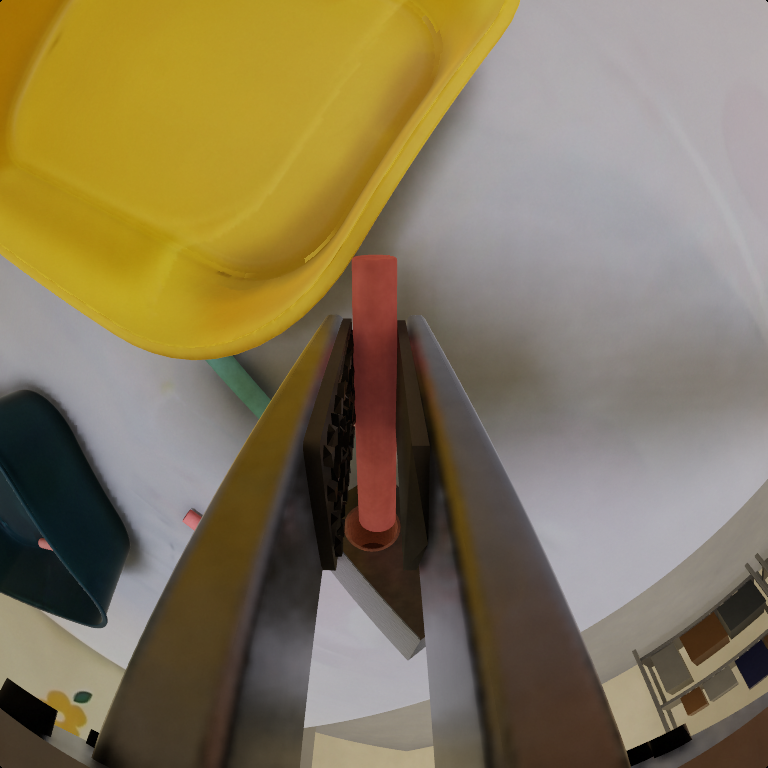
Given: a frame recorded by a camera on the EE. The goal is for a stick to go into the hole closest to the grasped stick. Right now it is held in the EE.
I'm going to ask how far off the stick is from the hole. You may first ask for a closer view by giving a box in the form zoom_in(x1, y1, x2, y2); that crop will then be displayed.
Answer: zoom_in(300, 380, 500, 580)
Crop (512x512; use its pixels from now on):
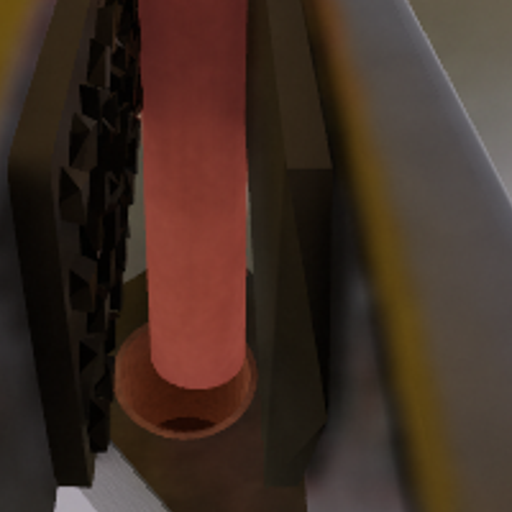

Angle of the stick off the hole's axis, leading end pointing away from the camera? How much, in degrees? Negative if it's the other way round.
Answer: -14

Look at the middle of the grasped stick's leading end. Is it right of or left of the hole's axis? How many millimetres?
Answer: Right, 2 mm

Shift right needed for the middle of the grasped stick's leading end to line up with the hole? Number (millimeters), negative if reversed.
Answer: -2

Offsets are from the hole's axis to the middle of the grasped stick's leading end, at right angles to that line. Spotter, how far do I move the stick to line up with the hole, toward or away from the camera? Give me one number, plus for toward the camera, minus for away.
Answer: +1 mm

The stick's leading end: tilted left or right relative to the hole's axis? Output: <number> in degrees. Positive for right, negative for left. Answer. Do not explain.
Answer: 0
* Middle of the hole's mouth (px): [184, 374]
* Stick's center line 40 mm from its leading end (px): [194, 52]
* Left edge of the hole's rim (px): [119, 374]
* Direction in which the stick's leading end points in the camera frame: [0.00, 0.90, 0.44]
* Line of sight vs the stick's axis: 43 degrees
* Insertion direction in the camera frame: [-0.01, 0.76, 0.65]
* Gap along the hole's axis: 3 mm
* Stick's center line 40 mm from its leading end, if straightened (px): [198, 123]
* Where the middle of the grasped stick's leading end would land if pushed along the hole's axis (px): [197, 368]
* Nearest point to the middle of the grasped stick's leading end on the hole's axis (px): [184, 362]
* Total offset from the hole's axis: 2 mm
